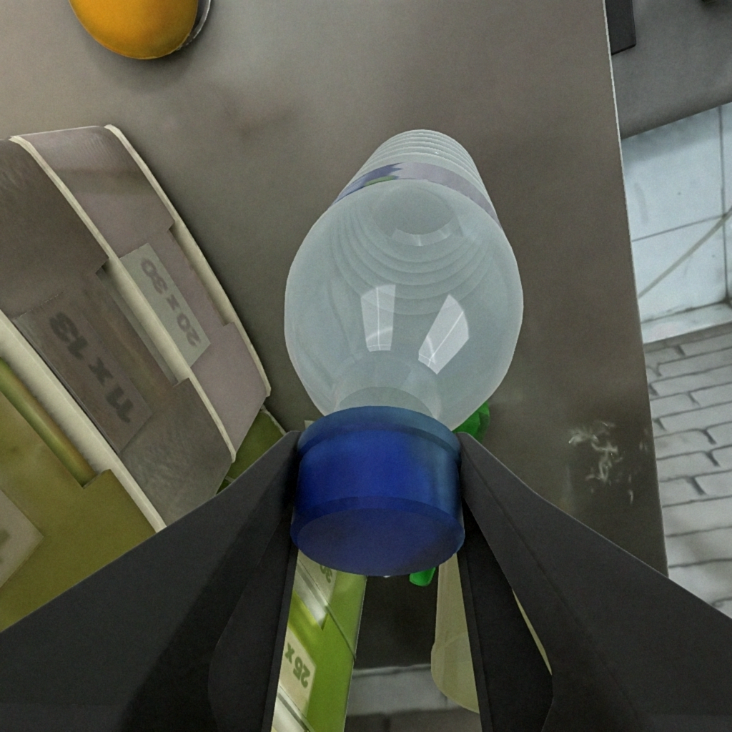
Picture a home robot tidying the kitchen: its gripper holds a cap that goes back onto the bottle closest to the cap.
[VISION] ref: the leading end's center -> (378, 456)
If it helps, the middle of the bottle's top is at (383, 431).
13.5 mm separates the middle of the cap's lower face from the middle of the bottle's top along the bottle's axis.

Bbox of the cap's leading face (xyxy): [297, 405, 460, 496]
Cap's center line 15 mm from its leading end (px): (377, 521)
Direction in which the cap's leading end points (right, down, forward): [0.03, -0.73, 0.68]
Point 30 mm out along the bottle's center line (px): (369, 526)
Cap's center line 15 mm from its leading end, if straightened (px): (370, 506)
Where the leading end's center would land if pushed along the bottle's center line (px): (384, 419)
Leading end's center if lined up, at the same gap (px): (377, 468)
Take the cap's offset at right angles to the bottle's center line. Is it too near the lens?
Yes
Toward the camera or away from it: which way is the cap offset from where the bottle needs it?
Toward
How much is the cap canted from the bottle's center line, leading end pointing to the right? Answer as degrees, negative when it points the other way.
-6.3
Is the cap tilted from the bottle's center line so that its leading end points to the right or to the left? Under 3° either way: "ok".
Left
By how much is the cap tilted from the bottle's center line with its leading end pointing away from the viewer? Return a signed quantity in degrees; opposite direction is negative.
-16.9
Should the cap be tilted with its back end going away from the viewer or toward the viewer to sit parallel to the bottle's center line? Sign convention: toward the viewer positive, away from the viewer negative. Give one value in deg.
+16.9
